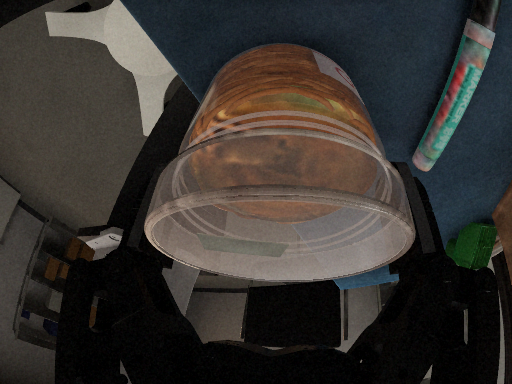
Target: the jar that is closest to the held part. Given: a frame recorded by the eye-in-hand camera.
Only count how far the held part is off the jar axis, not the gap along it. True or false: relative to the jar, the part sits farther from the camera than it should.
False
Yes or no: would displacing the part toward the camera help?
No
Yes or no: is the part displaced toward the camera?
Yes
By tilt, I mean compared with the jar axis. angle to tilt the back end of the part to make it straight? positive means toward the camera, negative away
+4°
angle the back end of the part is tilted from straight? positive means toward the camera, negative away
-4°
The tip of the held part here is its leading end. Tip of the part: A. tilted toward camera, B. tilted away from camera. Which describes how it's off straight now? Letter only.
A
